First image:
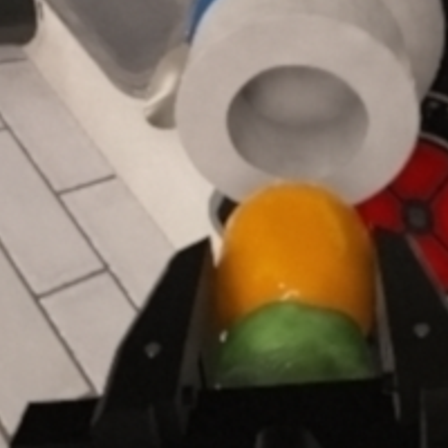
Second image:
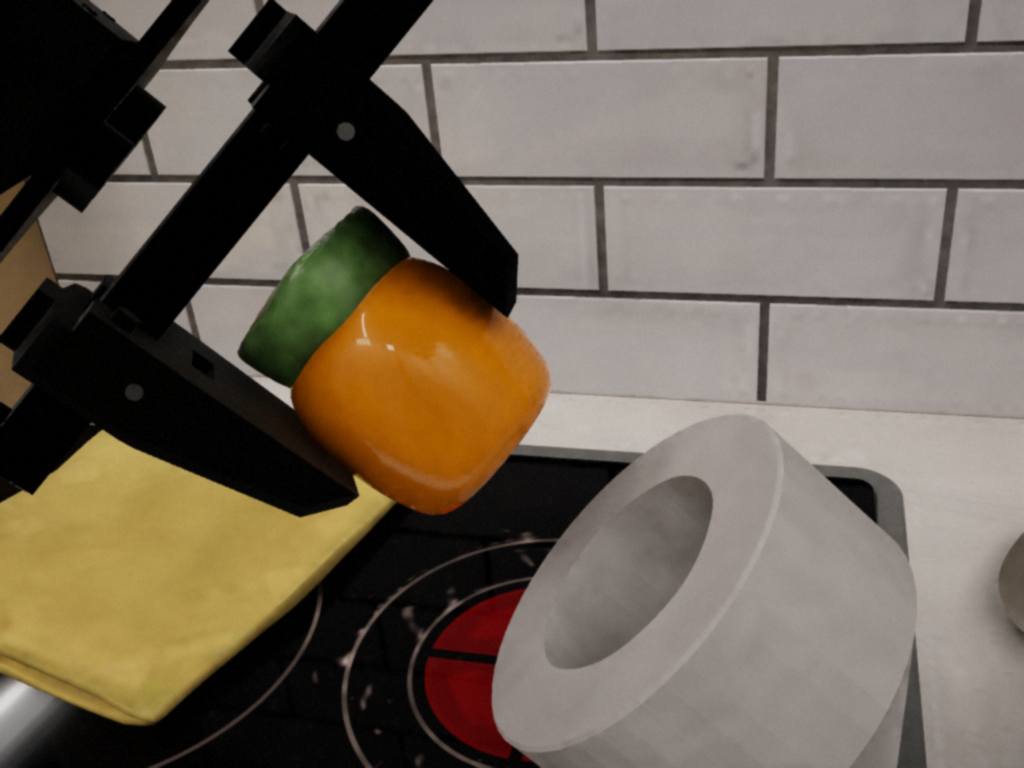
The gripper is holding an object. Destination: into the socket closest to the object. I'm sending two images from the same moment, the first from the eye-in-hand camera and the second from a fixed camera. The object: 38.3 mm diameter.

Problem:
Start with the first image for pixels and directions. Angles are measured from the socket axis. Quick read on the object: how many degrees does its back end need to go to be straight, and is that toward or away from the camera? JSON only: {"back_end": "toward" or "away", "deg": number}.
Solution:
{"back_end": "toward", "deg": 8}

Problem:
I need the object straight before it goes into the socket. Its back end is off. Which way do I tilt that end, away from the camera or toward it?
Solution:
Toward the camera.

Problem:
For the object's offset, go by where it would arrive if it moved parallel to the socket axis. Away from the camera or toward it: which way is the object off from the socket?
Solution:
away

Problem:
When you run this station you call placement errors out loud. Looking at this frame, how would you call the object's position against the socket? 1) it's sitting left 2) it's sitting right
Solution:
2

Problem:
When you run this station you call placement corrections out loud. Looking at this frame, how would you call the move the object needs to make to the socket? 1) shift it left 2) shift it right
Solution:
1
